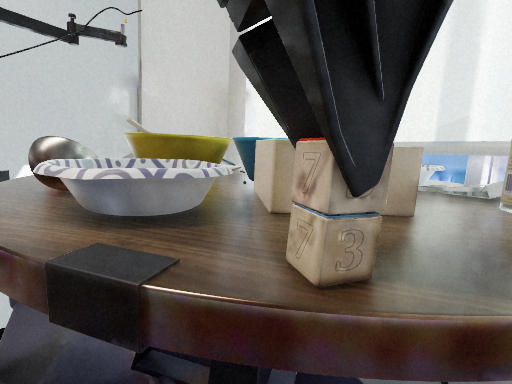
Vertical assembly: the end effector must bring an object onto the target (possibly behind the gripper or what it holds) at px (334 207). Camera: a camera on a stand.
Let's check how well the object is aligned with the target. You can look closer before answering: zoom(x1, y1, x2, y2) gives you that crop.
zoom(250, 90, 400, 240)
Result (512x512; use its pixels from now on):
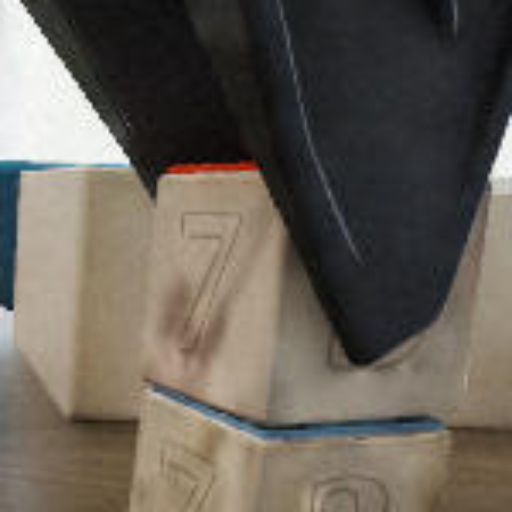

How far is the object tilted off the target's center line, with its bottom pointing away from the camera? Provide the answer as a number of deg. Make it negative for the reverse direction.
0

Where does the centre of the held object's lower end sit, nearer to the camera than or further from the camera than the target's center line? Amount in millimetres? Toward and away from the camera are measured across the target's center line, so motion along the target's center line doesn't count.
Unclear from this view: somewhere between 3.0 mm nearer and 8.0 mm further. A closer look or another angle would help.

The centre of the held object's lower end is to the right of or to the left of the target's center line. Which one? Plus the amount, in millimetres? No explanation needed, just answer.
Right, 0.3 mm

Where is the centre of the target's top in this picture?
(289, 400)

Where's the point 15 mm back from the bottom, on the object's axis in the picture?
(299, 282)

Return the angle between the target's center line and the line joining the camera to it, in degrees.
79°

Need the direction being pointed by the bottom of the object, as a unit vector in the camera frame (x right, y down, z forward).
[-0.02, 0.99, 0.14]

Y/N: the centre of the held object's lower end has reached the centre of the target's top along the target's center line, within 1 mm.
Yes

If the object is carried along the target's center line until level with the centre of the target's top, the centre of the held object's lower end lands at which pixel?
(291, 401)

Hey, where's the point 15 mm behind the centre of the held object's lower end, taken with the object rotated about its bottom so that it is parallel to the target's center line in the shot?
(302, 283)

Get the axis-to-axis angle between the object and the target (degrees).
1°
